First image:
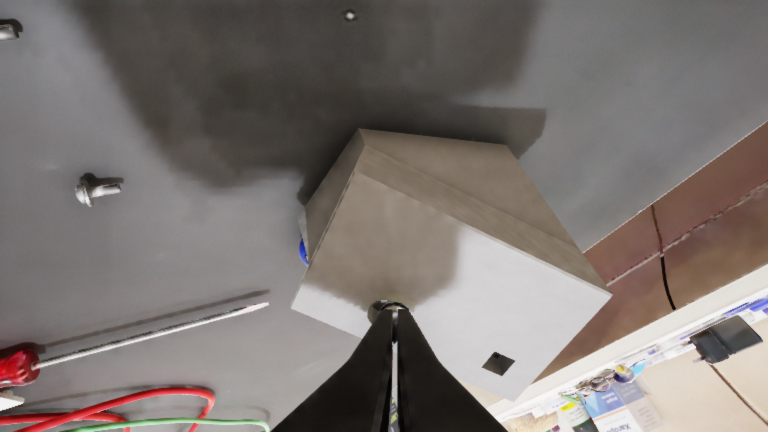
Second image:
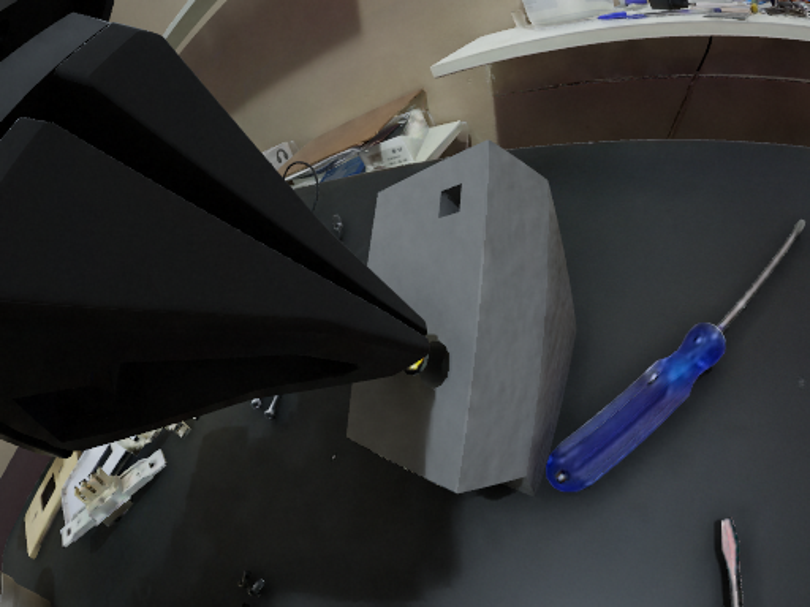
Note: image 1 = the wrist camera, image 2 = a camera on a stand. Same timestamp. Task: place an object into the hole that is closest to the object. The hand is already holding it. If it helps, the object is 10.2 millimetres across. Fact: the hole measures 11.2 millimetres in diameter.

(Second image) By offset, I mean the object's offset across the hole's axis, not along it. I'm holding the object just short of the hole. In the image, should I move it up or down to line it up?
down
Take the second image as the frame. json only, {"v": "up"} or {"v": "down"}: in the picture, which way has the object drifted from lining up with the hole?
{"v": "up"}
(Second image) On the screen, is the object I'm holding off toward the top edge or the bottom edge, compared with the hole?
top
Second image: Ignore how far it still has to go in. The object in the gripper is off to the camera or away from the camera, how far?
Away from the camera, 3 mm.
